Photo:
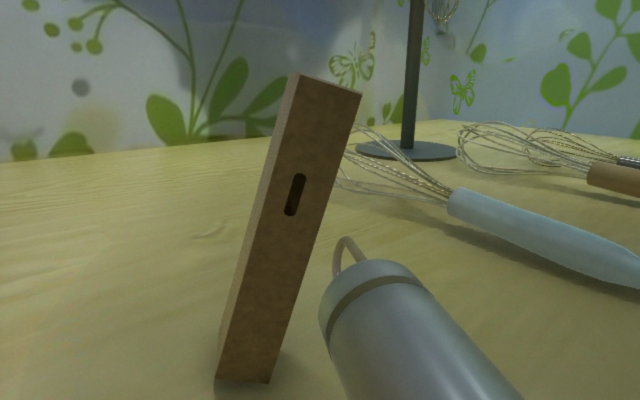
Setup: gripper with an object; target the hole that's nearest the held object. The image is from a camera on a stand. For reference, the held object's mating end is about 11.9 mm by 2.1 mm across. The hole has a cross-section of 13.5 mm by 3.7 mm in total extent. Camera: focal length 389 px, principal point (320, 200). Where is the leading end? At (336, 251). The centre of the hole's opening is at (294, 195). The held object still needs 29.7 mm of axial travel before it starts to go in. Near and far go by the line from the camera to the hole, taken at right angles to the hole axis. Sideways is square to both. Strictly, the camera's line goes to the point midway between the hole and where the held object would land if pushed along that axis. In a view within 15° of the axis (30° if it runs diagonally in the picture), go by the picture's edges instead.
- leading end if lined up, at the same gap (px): (312, 234)
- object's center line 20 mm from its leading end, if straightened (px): (362, 298)
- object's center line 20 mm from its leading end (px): (366, 300)

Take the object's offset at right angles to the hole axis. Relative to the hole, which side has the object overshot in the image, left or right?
Right

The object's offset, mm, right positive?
3.2 mm
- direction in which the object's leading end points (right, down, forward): [-0.23, -0.33, 0.92]

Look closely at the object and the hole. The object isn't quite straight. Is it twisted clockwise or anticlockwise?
anticlockwise

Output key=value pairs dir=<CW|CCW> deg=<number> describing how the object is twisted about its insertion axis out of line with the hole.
dir=CCW deg=6

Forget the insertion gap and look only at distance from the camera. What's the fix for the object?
Move it toward the camera.

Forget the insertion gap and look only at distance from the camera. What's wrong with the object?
Too far from the camera.

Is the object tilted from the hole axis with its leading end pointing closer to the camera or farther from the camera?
closer

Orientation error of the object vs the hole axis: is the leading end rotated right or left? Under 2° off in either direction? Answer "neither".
neither

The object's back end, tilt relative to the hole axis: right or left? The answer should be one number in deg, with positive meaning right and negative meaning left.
+1
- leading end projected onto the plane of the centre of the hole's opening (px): (313, 208)
